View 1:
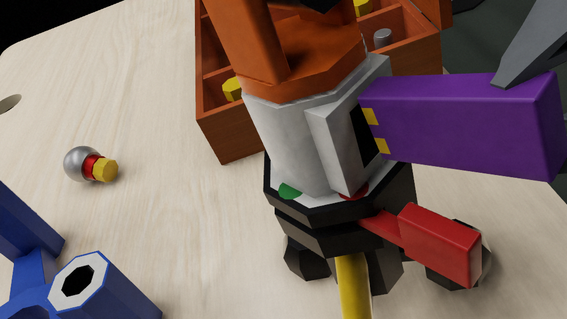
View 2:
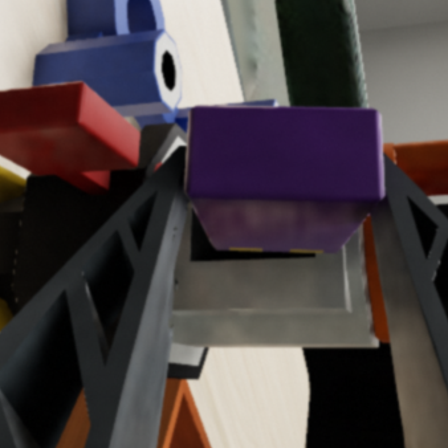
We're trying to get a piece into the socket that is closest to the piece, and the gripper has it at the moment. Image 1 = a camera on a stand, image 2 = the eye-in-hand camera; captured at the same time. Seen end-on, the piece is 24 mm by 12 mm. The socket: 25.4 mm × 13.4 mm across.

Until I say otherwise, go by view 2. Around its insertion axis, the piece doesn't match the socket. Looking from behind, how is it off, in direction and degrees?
Clockwise by 2°
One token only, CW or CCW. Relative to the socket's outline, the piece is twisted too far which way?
CW
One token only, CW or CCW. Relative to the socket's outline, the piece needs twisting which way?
CCW
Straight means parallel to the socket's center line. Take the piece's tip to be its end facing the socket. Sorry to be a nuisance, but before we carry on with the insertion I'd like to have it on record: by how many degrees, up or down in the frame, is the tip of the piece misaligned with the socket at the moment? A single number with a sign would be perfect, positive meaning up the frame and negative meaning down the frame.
+3°
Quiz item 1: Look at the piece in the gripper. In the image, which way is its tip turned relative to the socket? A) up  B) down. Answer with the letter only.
A
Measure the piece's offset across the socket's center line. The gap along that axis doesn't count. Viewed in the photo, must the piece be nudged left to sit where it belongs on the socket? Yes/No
Yes
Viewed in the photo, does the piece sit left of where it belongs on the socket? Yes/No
No
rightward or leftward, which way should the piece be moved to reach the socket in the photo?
leftward
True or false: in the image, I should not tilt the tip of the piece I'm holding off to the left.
True
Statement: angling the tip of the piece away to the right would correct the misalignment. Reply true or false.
true
